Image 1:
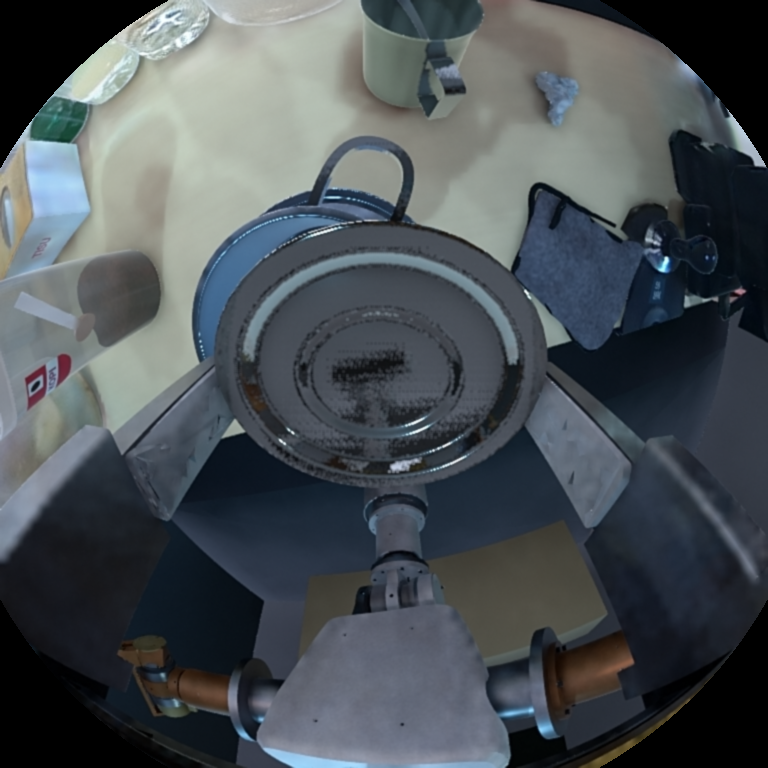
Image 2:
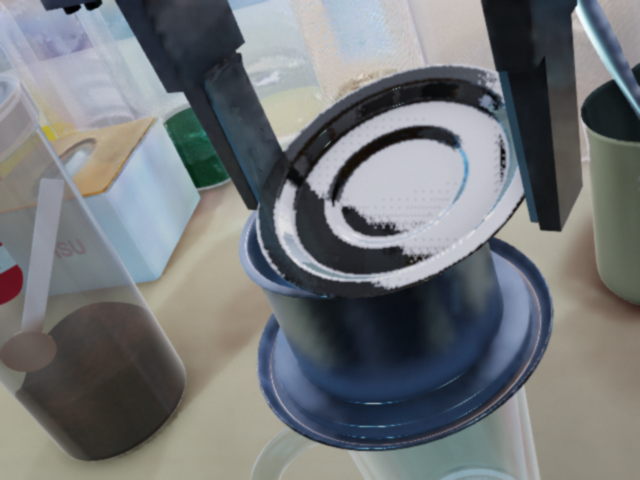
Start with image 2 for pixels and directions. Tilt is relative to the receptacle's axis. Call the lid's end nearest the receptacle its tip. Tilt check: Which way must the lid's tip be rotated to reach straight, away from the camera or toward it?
The tip must be rotated 10° toward the camera.

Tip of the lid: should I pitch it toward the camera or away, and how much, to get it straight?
Toward, 10°

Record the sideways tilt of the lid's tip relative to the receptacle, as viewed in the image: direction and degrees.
Right, 9°

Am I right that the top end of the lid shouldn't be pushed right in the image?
No

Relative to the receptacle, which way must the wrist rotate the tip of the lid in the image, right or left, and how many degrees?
Left, 9 degrees

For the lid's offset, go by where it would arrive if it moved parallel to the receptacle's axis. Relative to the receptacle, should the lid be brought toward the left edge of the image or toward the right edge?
It should be brought toward the left edge.

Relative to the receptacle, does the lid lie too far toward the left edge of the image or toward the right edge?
It lies too far toward the right edge.

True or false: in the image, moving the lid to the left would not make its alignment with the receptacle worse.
True

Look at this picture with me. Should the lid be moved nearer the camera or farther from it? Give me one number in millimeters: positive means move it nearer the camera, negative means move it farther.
-17 mm
